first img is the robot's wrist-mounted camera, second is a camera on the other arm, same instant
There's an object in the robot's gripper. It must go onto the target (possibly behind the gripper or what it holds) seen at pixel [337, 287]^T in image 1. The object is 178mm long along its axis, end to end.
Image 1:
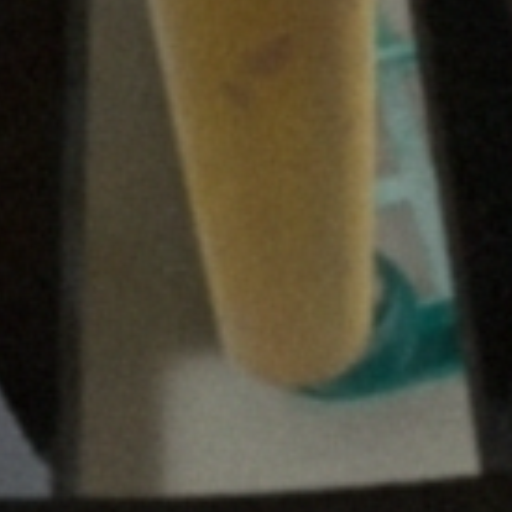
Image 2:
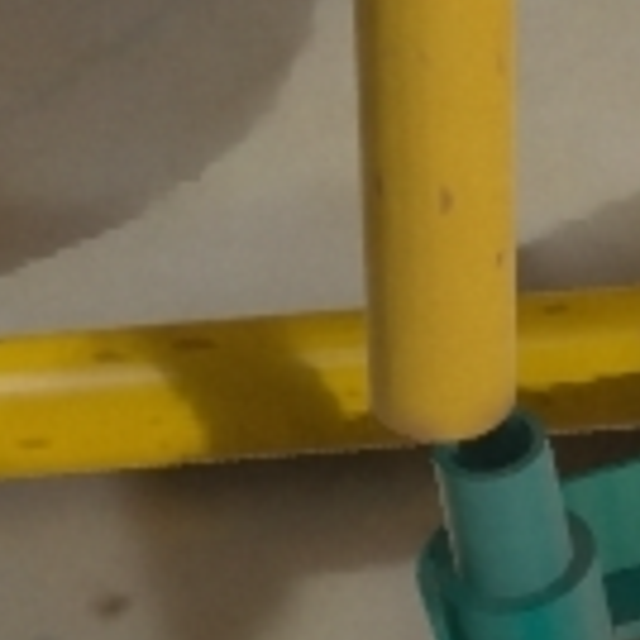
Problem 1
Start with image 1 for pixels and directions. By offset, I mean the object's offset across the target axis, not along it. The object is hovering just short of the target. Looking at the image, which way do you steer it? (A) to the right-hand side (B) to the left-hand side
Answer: A
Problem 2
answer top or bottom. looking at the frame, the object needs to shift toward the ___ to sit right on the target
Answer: top
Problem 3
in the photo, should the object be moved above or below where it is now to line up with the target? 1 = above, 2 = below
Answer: 1
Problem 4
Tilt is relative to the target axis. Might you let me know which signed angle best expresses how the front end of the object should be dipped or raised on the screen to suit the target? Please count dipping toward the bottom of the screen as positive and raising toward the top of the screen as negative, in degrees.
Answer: -8°
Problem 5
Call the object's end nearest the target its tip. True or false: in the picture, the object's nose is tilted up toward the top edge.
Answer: False
